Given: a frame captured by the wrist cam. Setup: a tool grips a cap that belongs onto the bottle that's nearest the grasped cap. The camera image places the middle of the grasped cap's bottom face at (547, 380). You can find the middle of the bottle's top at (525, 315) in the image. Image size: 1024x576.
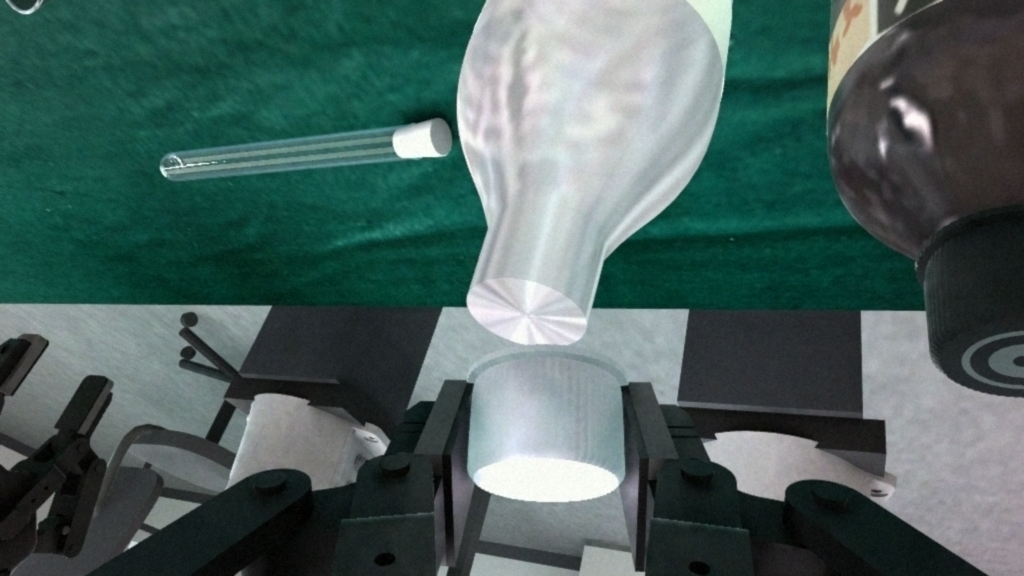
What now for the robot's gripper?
Tilt the cap's rear end 12° left, pivoting on its leading end. Shift the cap 7.9 mm left and 10.4 mm to the near side. Then push it straight on.
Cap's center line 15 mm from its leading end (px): (546, 448)
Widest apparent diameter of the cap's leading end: 160 px
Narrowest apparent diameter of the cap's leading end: 67 px
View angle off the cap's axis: 66°
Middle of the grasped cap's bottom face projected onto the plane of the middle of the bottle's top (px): (555, 347)
